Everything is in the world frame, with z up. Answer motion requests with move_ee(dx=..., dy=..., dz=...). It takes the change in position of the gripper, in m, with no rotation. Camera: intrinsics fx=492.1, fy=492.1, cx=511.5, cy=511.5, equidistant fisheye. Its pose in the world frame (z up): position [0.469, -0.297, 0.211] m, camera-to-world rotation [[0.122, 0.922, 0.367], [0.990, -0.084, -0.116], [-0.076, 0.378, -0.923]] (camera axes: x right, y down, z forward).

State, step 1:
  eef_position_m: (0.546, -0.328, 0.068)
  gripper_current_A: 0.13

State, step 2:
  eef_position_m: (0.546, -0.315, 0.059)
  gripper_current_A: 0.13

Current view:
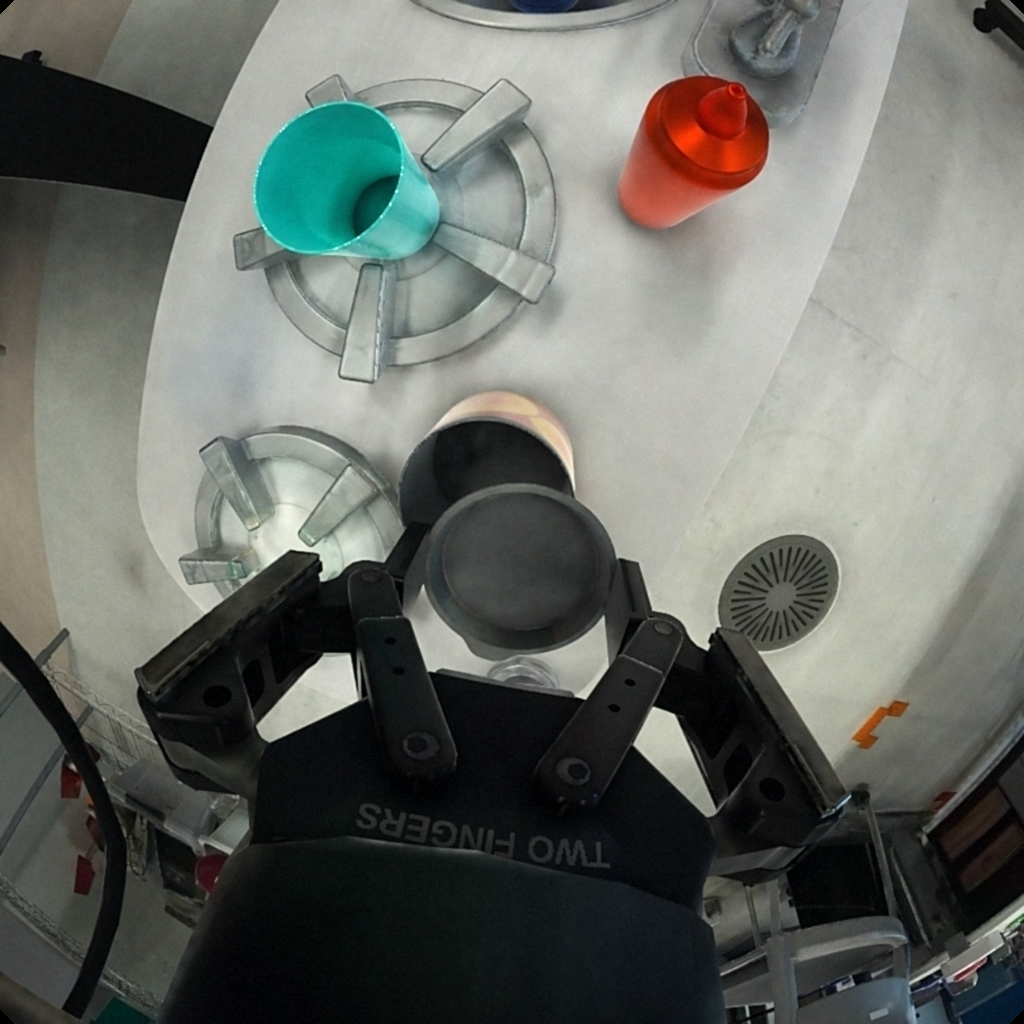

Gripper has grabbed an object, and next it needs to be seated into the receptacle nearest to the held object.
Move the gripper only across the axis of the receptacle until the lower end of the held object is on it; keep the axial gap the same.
move_ee(dx=-0.021, dy=-0.010, dz=0.000)
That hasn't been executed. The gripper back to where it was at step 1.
move_ee(dx=0.000, dy=-0.013, dz=0.009)
